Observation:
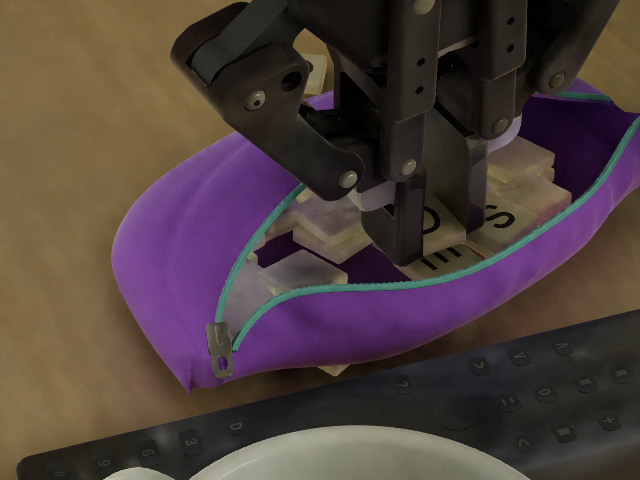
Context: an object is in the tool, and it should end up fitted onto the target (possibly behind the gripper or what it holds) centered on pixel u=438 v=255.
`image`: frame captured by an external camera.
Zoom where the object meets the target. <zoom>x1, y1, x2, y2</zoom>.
<zoom>280, 150, 500, 370</zoom>
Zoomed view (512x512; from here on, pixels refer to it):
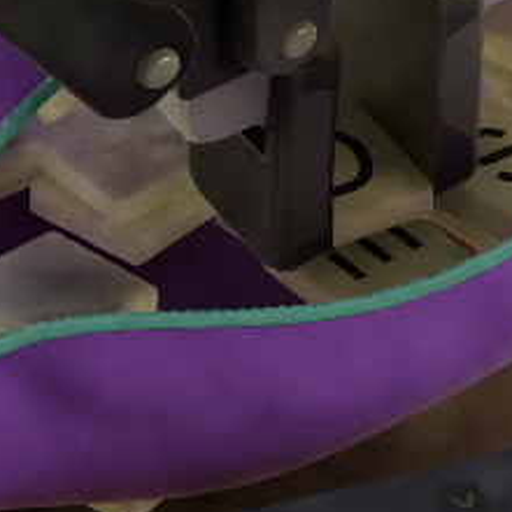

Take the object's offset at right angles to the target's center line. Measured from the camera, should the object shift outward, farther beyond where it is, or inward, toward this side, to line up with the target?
Inward

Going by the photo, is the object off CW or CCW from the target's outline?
It's off 16° CW.

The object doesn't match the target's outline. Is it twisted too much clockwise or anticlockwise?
clockwise

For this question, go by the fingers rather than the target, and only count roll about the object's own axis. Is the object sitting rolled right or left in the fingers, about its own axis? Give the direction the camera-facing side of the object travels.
left

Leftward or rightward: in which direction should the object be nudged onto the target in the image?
Rightward

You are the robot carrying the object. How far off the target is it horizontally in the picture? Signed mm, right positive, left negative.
-4.8 mm

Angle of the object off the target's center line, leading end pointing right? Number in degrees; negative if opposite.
3

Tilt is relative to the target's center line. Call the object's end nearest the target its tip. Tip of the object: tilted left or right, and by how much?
Right by 3°

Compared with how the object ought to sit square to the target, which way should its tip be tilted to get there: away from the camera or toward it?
Toward it

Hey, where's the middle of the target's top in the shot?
[368, 245]

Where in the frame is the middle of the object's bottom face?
[333, 187]

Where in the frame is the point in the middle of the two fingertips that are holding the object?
[330, 180]

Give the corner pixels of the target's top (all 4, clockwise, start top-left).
[258, 237], [374, 178], [479, 254], [363, 315]

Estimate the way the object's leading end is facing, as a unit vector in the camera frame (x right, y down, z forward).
[0.04, 0.68, 0.73]

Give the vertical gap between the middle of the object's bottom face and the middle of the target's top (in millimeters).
4.1

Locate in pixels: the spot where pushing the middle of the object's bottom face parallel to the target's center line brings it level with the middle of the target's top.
[331, 213]
